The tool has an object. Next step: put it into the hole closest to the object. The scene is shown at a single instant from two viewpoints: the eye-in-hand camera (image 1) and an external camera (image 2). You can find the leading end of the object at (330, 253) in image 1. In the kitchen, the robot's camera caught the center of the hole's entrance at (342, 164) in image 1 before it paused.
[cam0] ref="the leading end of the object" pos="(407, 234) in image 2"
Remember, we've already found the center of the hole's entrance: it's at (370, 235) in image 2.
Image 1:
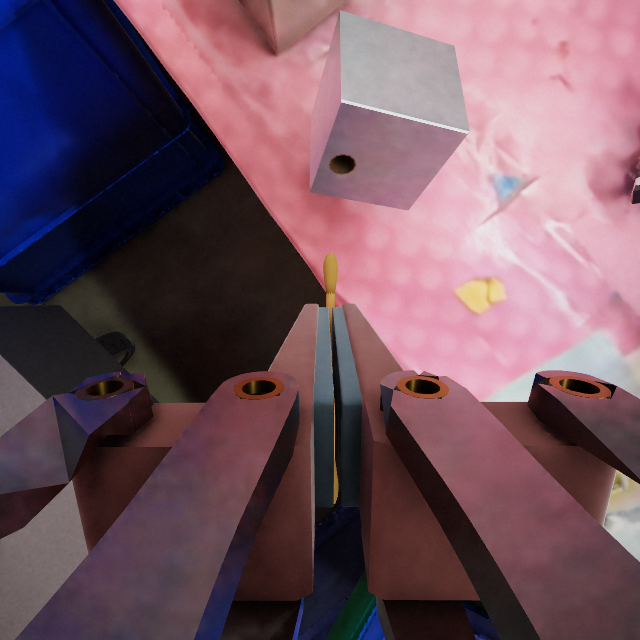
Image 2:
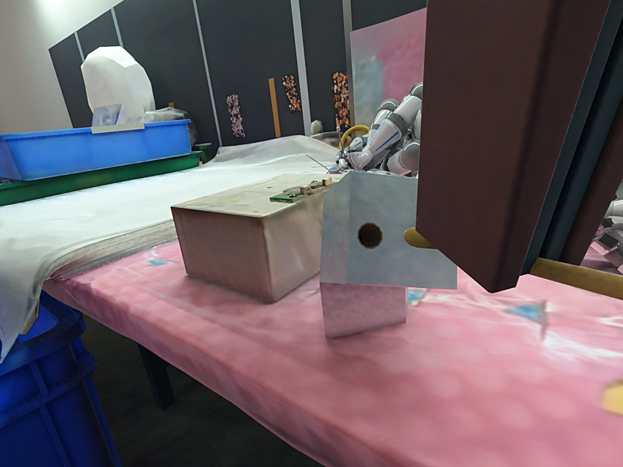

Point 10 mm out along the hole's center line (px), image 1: (342, 187)
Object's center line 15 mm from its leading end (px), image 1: (330, 299)
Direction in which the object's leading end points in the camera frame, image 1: [0.00, -0.99, 0.11]
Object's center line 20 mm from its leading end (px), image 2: (460, 248)
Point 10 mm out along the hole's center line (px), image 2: (381, 232)
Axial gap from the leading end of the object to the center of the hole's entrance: 34 mm
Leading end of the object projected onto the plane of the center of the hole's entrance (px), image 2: (360, 246)
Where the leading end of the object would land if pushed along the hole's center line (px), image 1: (330, 170)

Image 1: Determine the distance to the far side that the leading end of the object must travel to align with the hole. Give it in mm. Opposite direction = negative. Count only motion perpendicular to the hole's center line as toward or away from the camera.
-3

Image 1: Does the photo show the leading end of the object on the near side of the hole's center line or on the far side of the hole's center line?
Far side

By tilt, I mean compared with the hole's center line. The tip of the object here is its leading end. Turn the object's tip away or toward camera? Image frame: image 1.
away

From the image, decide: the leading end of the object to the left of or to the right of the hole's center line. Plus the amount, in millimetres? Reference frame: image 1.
4 mm left

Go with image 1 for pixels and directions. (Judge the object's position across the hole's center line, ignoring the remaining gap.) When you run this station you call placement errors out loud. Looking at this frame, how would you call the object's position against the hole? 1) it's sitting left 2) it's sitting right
1

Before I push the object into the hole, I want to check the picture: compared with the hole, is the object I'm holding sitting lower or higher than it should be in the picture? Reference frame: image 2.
lower

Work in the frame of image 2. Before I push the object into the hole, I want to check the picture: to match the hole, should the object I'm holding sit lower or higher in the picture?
higher
